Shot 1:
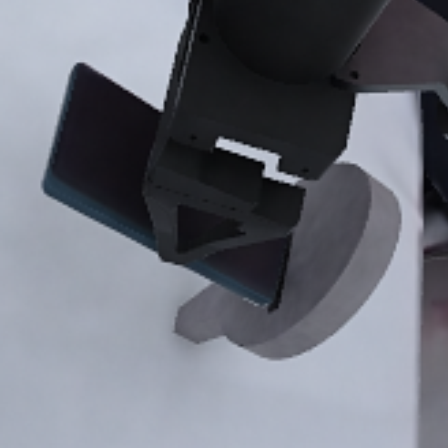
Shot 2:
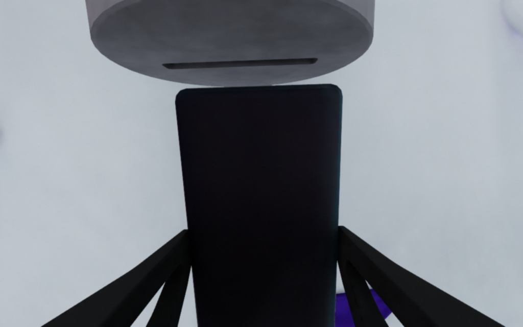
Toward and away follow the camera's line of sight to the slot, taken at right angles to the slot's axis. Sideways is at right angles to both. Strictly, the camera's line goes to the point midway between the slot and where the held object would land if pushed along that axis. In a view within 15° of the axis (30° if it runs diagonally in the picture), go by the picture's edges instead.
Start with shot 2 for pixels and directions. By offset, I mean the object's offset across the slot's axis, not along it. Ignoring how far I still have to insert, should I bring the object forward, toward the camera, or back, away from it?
I should bring it back.

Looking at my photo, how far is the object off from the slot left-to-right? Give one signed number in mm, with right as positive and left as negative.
+7.8 mm

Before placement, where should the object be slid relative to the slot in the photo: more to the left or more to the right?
It should be slid more to the left.

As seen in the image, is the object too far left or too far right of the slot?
Too far right
